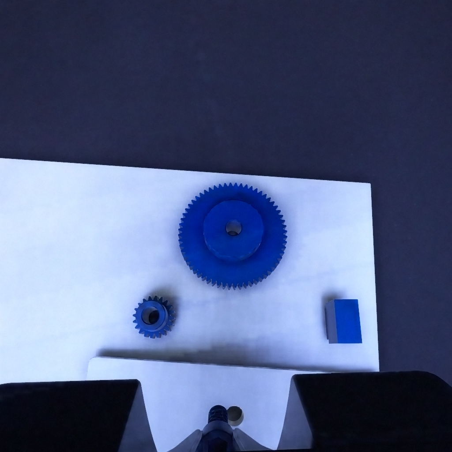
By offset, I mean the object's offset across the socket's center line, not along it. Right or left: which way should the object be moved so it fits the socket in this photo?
right

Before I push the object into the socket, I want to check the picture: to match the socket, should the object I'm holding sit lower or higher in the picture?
lower

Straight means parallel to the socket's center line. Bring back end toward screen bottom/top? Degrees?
Toward screen top, 14.1°

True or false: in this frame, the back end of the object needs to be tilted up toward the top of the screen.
True

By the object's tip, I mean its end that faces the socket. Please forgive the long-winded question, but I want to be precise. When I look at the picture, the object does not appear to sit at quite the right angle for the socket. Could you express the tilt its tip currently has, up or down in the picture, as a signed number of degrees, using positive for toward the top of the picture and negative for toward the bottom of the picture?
+14.1°
